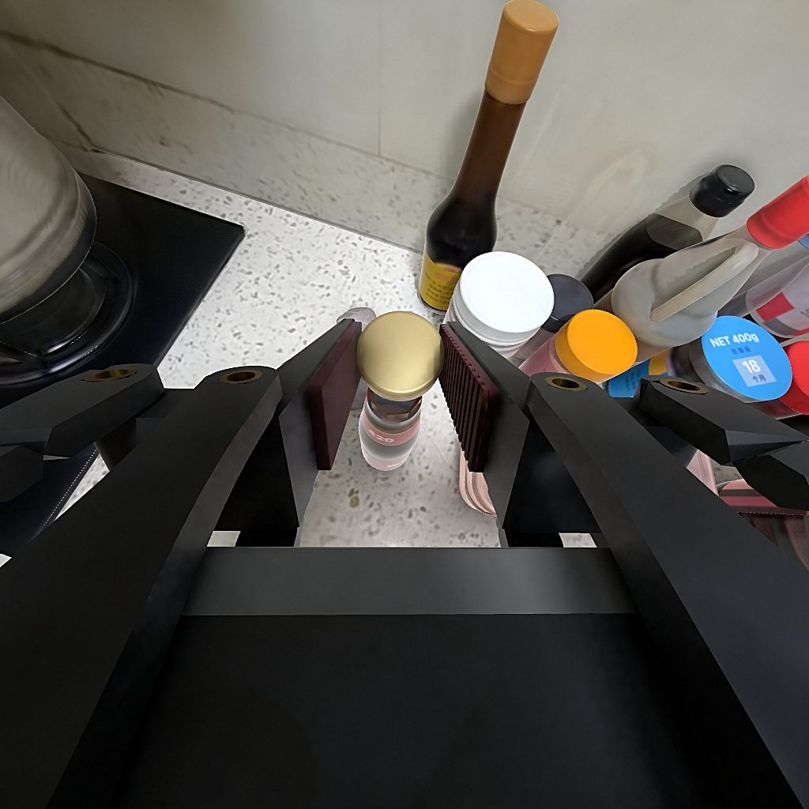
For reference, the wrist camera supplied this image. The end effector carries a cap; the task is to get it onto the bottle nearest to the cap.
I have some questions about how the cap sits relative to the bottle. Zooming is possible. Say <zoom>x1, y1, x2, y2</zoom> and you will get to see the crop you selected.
<zoom>300, 270, 460, 430</zoom>
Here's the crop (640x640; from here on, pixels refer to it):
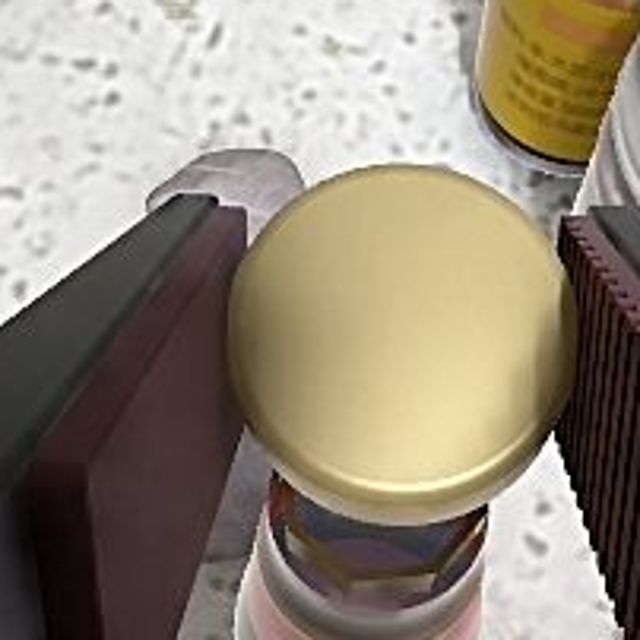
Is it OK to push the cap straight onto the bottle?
Not yet. Tilt the cap's upper end 2° to the right and 9° away from the viewer, pivoting on its bottom. Then push it straight on.
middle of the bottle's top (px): (383, 481)
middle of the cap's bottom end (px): (401, 365)
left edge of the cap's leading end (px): (238, 338)
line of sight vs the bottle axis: 21°
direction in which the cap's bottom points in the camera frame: [-0.03, 0.15, 0.99]
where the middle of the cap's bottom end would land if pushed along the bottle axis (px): (381, 480)
